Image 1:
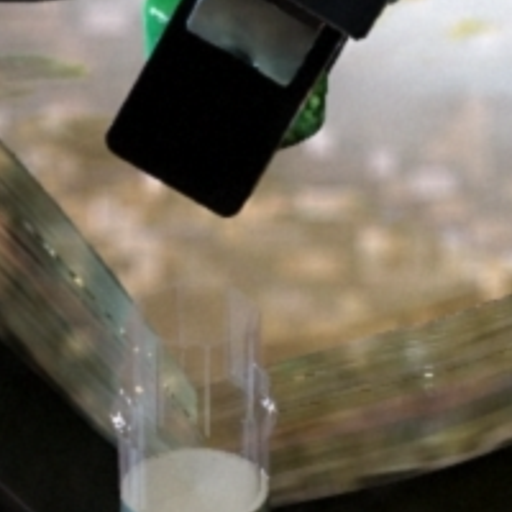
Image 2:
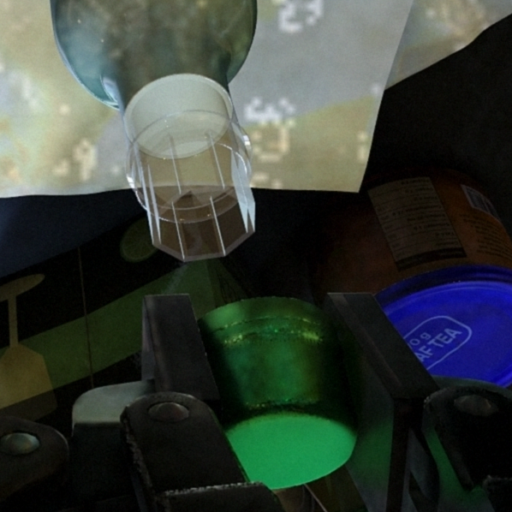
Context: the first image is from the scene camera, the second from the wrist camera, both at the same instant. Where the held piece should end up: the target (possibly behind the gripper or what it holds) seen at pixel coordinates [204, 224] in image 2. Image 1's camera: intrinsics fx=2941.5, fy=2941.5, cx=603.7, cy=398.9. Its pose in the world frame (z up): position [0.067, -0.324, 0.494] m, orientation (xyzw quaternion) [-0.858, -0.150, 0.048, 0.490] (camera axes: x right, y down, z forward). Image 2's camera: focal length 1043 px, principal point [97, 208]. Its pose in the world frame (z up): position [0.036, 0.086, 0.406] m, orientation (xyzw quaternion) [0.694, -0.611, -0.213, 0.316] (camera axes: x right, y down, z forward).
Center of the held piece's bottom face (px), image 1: [238, 121]
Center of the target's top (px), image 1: [194, 313]
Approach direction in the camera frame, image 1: [-0.06, 0.85, 0.52]
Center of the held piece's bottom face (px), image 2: [256, 343]
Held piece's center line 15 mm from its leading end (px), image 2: [272, 425]
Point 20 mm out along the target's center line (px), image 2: [223, 305]
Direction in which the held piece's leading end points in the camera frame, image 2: [-0.06, -0.74, 0.67]
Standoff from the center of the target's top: 3.43 cm
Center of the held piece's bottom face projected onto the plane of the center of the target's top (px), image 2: [219, 194]
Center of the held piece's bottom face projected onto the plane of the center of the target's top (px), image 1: [238, 327]
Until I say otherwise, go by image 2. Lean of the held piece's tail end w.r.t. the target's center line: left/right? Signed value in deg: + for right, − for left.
-3
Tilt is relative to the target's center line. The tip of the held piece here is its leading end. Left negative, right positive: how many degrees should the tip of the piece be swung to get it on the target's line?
-3°
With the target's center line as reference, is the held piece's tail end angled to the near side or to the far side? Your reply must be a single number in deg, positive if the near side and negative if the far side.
-3
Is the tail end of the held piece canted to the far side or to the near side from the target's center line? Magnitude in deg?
Far side, 3°
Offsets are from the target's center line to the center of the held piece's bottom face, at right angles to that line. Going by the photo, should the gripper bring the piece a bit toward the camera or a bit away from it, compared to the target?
A bit away from the camera, 6.7 mm.
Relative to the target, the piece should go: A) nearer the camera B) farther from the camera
B
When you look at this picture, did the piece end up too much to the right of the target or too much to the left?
right
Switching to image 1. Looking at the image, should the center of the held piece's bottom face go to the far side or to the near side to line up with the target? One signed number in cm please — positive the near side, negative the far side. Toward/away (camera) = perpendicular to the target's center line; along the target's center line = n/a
-0.41
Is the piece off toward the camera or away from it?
toward
